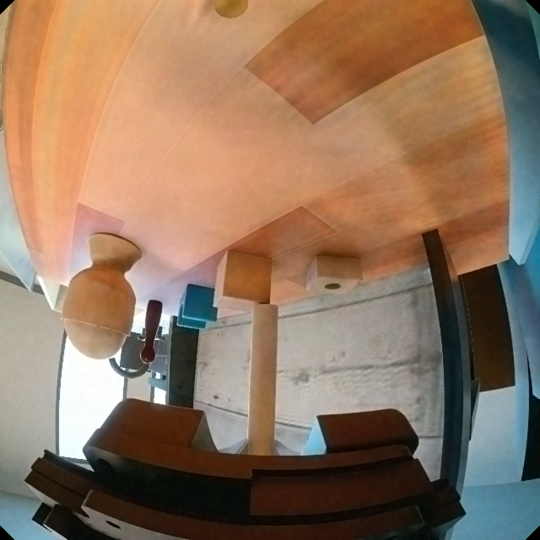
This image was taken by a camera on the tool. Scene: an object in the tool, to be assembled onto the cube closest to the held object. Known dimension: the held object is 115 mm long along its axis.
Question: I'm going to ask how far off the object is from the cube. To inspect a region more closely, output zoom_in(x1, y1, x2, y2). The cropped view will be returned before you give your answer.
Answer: zoom_in(170, 270, 350, 450)
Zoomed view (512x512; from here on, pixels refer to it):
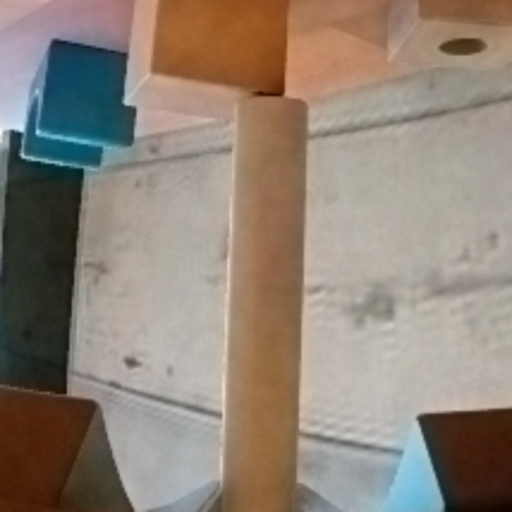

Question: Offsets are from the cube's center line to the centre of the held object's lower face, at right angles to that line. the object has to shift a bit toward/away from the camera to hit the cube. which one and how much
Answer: away, 6.1 mm

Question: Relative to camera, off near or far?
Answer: Near

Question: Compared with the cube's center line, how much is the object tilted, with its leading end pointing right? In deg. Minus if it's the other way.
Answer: -1

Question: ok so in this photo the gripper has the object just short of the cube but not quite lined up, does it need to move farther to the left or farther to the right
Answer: farther to the left

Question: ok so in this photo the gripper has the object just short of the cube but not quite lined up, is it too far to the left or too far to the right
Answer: too far to the right

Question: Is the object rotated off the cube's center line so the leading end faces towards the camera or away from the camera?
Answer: Towards

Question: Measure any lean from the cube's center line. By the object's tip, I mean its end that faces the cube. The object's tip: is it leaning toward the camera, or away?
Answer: toward
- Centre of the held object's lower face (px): (272, 103)
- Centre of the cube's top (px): (199, 101)
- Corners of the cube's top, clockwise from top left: (149, 73), (286, 96), (240, 123), (122, 105)
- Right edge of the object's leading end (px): (308, 104)
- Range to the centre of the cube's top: 16.0 cm
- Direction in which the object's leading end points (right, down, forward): [0.02, -0.94, 0.34]
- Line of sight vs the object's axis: 79 deg
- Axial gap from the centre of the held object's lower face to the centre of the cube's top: 0.9 mm
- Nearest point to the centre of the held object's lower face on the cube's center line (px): (199, 105)
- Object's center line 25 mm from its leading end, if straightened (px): (266, 221)
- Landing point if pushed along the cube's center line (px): (272, 98)
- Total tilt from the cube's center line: 4 deg
